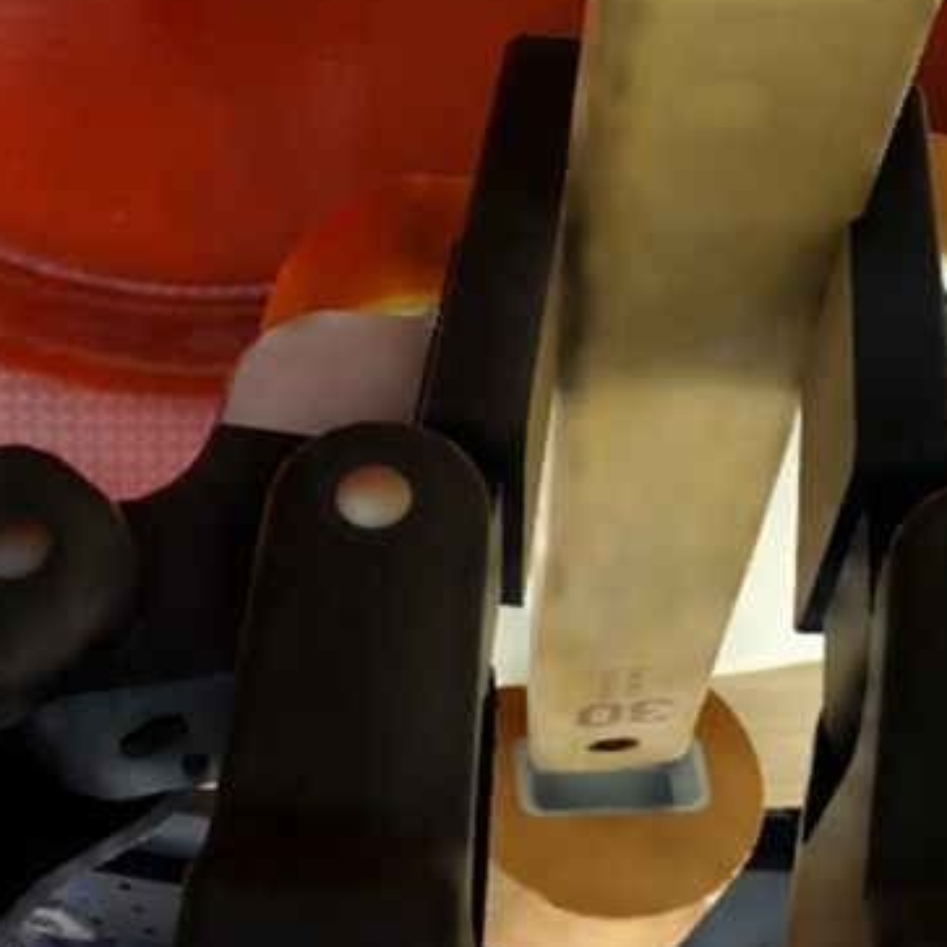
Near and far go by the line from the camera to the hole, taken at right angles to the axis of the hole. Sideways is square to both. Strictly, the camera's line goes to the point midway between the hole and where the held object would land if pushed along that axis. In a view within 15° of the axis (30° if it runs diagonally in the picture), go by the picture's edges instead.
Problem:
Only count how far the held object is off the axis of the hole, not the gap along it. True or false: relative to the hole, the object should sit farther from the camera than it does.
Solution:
True
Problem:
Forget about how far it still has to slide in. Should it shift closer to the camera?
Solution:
No
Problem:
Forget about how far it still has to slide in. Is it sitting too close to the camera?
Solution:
Yes
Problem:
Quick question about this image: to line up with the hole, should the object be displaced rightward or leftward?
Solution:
It should be displaced rightward.
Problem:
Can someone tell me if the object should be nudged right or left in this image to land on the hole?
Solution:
It should be nudged right.
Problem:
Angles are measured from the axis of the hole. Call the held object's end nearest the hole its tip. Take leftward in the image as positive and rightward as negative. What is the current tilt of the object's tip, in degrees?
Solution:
-4°
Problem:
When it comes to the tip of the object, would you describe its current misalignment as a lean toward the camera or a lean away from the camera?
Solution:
Away
